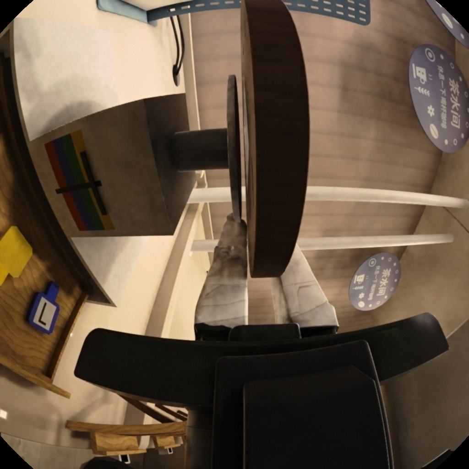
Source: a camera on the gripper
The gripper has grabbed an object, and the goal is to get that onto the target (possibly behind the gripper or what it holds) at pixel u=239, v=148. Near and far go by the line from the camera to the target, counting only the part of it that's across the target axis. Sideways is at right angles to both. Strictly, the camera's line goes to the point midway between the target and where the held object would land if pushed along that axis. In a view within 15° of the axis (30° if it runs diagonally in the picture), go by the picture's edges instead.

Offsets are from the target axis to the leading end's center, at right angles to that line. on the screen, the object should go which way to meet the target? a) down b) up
a
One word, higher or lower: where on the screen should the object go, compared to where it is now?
lower
